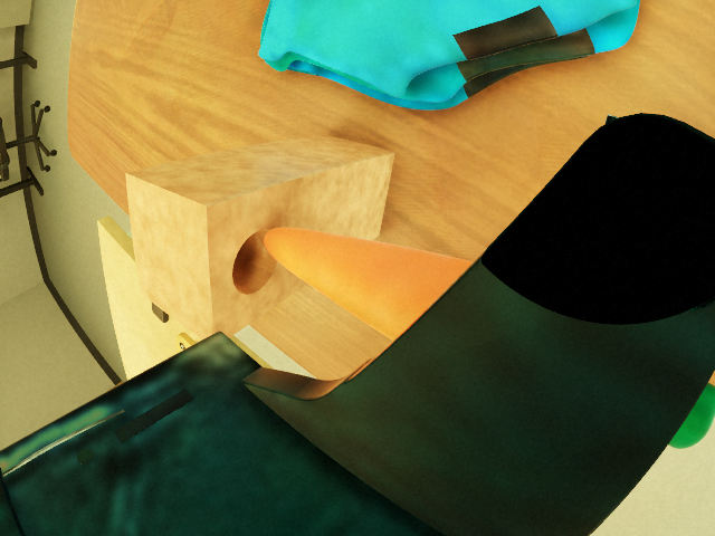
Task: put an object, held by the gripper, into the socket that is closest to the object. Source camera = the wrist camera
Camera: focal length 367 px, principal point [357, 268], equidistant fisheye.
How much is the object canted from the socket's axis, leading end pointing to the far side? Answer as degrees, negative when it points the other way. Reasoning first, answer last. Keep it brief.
If it were straight, the object would be seen about 54° from end-on
It's seen about 57° from end-on
Its tail end leans 57 - 54 = 3° to the far side, so its leading end points to the near side
=> -3
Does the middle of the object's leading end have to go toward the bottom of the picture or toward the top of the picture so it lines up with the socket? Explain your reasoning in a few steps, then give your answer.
Leading end at [266, 236], socket at [257, 262]
Gap along the axis ≈ 0.0 mm
Pushed straight in, it lands at [266, 236]
Its miss has a component of 27.3 px toward the top of the picture
Scale that way ≈ 3.69 px/mm
Offset = 27.3 / 3.69 = 7.4 mm
=> Down
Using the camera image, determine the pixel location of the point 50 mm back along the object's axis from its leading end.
[443, 309]
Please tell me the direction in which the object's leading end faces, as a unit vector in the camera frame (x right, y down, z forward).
[-0.88, -0.36, 0.31]
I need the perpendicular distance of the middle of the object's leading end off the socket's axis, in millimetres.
7.5 mm
